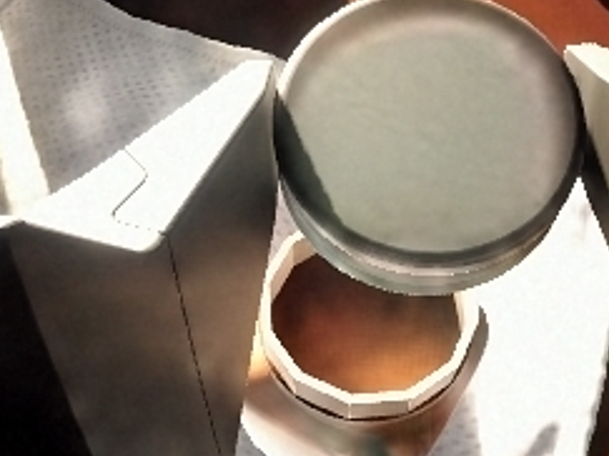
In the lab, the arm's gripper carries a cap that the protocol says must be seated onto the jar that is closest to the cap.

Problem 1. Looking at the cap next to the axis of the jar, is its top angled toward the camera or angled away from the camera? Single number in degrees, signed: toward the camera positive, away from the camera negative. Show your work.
If it were straight, the cap would be seen about 36° from end-on
It's seen about 25° from end-on
Its top leans 36 - 25 = 11° toward the camera, so its lower end points away from the camera
=> 11
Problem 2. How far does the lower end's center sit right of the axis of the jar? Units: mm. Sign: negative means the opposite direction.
4.1
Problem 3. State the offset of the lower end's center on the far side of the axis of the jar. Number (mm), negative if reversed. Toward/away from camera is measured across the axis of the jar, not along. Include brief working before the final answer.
Lower end at (424,154), jar at (369,300)
Gap along the axis ≈ 26.9 mm
Pushed straight on, it lands at (405,243)
Its miss has a component of 62.4 px away from the camera
Scale that way ≈ 5.24 px/mm
Offset = 62.4 / 5.24 = 11.9 mm
=> 11.9
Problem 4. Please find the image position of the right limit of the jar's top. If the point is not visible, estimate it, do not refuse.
(478,318)
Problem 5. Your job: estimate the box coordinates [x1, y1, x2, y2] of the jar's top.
[259, 209, 478, 404]
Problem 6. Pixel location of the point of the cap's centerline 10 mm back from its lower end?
(430,122)
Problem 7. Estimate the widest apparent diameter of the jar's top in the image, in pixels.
219
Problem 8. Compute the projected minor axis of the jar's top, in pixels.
193
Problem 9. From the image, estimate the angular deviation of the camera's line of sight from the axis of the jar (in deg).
25
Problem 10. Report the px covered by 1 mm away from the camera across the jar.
5.4
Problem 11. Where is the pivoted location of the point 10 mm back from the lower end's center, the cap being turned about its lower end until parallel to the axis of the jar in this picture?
(433,111)
